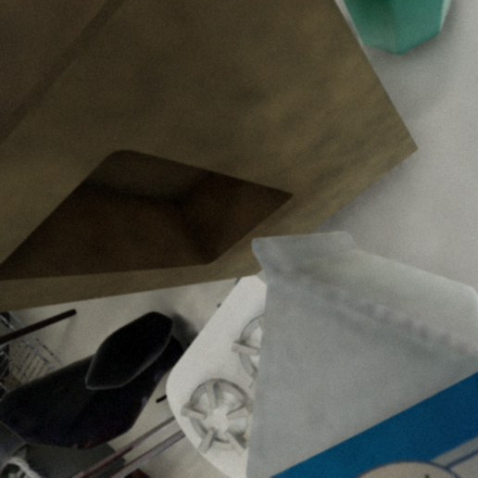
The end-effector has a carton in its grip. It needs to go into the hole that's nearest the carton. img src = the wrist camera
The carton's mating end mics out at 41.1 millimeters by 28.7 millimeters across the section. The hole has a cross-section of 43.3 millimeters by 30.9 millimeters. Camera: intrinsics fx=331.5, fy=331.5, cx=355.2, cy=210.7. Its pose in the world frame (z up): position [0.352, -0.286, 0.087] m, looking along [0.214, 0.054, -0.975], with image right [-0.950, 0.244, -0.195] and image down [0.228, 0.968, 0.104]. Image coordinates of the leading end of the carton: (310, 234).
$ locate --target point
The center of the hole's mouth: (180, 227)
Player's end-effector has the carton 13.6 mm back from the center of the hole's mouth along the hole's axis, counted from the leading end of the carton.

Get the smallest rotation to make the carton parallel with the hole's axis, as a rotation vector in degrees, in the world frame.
[4, 1, 2]

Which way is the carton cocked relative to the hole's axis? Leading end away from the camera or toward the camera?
Toward

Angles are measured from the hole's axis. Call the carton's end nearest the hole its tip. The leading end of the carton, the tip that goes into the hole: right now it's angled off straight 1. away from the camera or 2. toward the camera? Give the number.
2

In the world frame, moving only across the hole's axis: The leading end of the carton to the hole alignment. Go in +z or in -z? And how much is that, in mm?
+z, 11.1 mm

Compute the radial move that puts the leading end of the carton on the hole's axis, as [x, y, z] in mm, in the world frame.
[17.1, 4.4, 11.1]

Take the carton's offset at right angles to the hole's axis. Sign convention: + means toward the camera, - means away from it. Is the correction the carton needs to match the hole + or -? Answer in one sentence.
The correction is +.

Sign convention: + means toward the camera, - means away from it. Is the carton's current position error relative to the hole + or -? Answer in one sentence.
The error is -.

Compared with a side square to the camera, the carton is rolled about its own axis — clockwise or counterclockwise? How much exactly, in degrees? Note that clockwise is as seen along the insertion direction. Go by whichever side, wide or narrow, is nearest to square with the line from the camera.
Counterclockwise, 23 deg
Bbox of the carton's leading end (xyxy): [249, 229, 345, 241]
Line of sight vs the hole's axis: 63 deg
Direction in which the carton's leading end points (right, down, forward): [-0.53, -0.83, 0.19]
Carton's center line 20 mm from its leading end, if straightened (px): (364, 322)
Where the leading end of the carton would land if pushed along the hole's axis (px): (279, 181)
